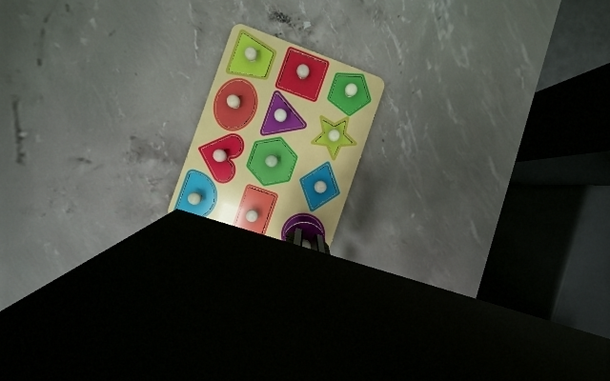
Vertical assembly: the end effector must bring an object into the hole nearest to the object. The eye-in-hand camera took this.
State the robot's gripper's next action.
Tilt the object's back end 5° up in the image, pivoting on its leading end. Shift the object 0.8 mm right and 2.0 mm up in the image. Then slide it straight in.

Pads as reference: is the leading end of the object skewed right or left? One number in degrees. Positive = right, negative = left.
1
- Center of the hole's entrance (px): (303, 235)
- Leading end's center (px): (303, 242)
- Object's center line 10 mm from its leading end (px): (304, 246)
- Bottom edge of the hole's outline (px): (303, 254)
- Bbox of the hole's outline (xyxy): [283, 215, 322, 254]
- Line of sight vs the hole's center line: 13°
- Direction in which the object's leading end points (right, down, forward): [-0.04, -0.08, 1.00]

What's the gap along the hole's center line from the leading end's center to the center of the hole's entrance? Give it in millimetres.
Can't tell exactly from nearly end-on: roughly 13 to 37 mm. A look from the side would settle it.
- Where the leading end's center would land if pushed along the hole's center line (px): (302, 236)
